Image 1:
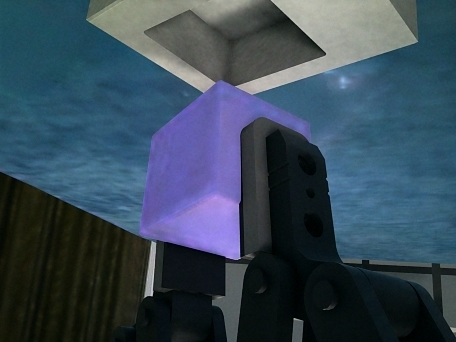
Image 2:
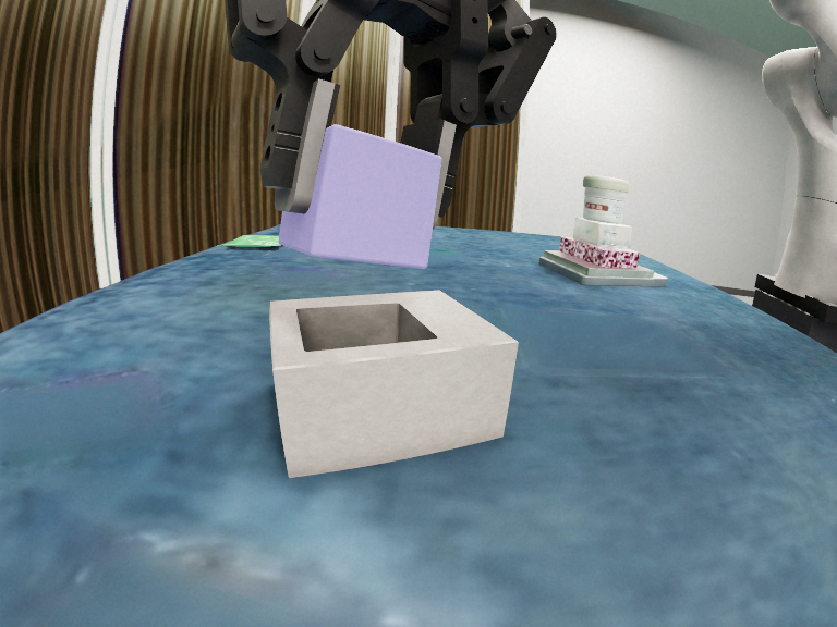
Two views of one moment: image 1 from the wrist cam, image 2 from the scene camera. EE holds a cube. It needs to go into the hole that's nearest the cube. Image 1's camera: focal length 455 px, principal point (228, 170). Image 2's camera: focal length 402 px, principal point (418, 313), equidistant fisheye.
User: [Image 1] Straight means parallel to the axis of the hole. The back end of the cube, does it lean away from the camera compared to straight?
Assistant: No

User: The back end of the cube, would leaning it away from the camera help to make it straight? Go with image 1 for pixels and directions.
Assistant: Yes

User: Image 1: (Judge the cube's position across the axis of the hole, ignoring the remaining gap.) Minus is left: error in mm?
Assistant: 0.7 mm

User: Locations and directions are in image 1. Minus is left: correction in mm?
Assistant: -0.7 mm

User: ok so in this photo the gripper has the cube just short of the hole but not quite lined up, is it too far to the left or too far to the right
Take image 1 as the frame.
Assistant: too far to the right

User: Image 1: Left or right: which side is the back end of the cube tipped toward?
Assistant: Right

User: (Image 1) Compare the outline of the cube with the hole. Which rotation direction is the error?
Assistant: Counterclockwise

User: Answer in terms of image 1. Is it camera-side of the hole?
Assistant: No.

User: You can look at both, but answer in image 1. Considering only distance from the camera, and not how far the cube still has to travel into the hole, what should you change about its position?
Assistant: Move it closer to the camera
